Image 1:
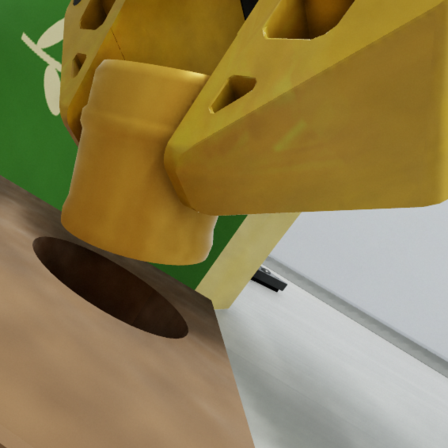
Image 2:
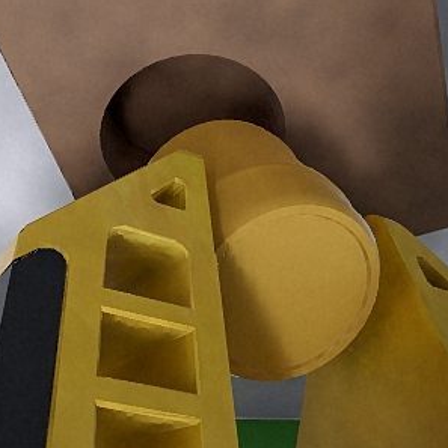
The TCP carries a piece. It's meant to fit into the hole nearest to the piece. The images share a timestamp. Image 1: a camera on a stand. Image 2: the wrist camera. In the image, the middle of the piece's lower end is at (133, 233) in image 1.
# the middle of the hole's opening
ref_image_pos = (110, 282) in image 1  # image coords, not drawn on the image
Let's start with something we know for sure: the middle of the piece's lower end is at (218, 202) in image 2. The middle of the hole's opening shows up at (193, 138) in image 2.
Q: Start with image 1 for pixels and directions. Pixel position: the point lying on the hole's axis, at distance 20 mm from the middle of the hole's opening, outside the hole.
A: (160, 199)

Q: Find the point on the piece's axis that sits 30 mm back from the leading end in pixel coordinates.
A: (170, 95)

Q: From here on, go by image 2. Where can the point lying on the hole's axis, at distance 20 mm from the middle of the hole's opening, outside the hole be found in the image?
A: (202, 199)

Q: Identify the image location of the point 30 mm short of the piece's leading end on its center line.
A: (279, 282)

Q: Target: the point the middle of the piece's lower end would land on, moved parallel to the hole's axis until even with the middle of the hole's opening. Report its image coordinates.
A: (213, 172)

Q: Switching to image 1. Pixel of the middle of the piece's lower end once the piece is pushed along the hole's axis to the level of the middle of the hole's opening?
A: (111, 270)

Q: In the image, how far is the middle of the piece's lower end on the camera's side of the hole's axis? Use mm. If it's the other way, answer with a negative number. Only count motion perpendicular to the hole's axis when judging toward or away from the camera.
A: -9

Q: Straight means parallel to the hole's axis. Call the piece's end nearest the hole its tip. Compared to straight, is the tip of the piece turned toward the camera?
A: No

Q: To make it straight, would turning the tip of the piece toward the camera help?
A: Yes

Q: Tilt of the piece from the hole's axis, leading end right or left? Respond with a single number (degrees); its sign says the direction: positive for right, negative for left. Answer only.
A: 15

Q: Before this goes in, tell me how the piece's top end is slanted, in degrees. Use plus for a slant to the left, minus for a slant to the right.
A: +15°
